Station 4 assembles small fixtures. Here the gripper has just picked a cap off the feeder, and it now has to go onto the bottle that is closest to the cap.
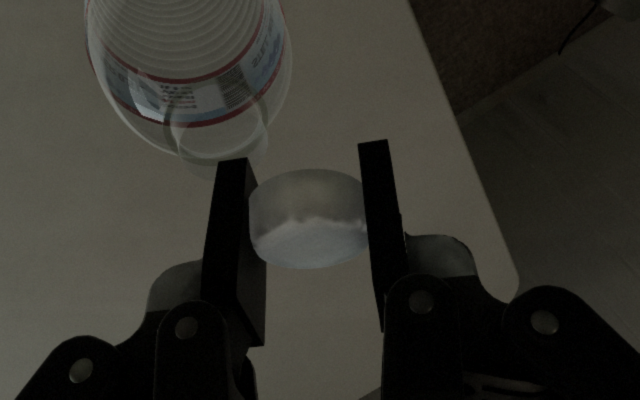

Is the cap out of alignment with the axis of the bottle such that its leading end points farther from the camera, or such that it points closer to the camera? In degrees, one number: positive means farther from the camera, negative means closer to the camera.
-13
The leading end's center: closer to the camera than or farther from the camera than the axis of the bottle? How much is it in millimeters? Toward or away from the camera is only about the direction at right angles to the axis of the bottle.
8 mm farther
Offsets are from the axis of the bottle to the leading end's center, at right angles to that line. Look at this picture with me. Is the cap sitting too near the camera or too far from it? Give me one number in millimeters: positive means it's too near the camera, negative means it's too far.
-8 mm
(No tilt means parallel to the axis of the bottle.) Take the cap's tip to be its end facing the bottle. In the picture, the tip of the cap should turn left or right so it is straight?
left
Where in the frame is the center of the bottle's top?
(224, 146)
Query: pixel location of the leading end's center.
(308, 201)
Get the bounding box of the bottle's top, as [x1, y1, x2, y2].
[178, 108, 268, 181]
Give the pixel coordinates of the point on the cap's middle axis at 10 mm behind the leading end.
(311, 240)
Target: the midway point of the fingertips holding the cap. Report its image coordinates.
(308, 176)
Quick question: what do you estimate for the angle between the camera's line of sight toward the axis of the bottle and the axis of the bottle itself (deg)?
37
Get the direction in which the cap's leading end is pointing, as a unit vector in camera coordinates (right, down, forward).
[-0.07, -0.86, 0.51]
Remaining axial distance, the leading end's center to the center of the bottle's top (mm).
21 mm
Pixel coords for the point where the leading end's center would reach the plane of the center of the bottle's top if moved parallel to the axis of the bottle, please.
(284, 149)
